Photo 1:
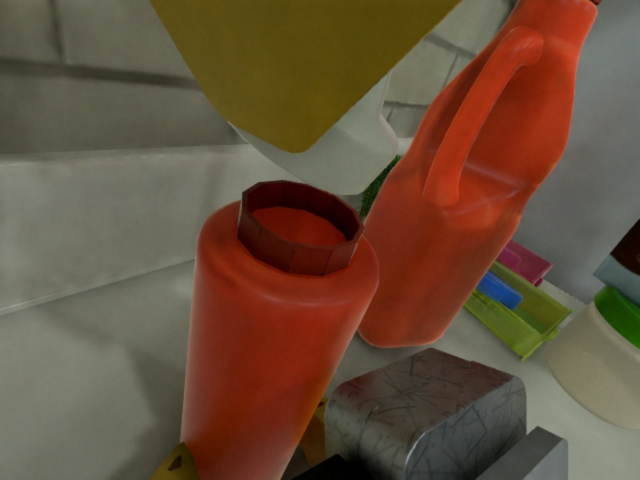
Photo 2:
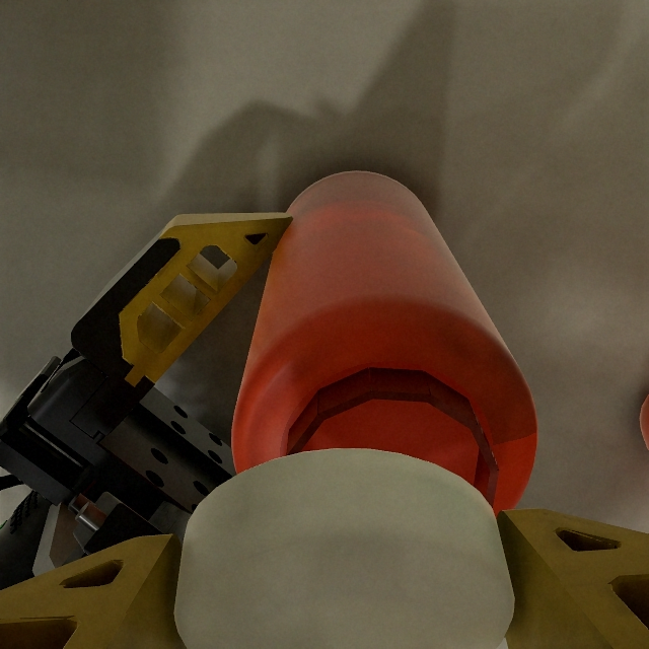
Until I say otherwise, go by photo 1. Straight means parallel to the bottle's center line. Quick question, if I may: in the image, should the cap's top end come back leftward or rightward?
It should come back 20° leftward.
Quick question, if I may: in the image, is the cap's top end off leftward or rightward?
It is off 20° rightward.
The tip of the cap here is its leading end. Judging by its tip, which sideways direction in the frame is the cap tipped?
Left
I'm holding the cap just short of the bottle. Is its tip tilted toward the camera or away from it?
Away from the camera.
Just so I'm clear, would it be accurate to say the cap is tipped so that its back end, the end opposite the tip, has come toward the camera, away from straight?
Yes
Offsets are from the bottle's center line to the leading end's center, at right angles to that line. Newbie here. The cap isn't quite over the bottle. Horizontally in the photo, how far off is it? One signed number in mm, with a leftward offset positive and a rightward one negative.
+7.2 mm
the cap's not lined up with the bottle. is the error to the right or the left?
to the left
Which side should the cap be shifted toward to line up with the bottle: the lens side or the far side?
the far side
